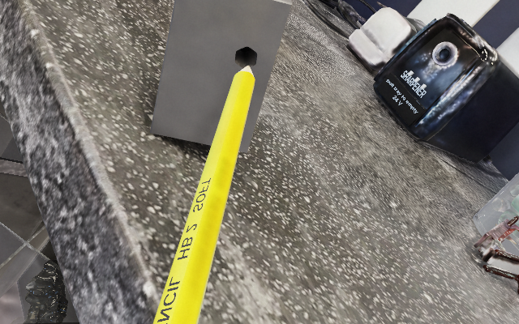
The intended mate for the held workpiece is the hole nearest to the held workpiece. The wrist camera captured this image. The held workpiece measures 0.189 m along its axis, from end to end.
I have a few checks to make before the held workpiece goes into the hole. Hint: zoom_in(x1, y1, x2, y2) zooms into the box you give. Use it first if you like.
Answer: zoom_in(180, 0, 290, 110)
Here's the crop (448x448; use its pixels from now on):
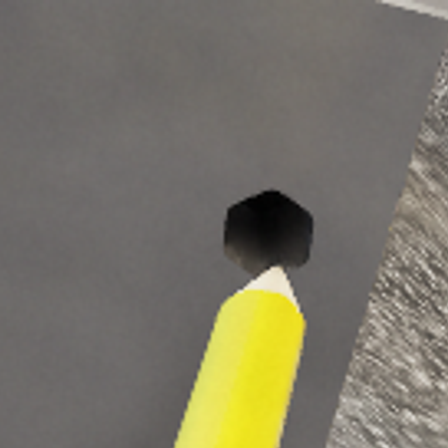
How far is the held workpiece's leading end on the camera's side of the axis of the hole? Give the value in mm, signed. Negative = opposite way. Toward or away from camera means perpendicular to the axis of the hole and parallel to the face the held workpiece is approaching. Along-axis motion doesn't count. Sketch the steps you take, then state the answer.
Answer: Leading end at (278, 265), hole at (268, 235)
Gap along the axis ≈ 10.8 mm
Pushed straight in, it lands at (275, 217)
Its miss has a component of 17.2 px nearer to the camera
Scale that way ≈ 10.66 px/mm
Offset = 17.2 / 10.66 = 1.6 mm
=> 1.6
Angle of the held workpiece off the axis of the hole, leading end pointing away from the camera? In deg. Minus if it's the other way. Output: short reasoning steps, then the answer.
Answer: If it were straight, the held workpiece would be seen about 23° from end-on
It's seen about 22° from end-on
Its tail end leans 23 - 22 = 1° nearer to the camera, so its leading end points further from the camera
=> 1
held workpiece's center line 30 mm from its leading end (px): (237, 414)
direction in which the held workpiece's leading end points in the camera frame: [0.08, -0.51, 0.86]
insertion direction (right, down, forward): [-0.04, -0.54, 0.84]
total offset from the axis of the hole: 1.8 mm
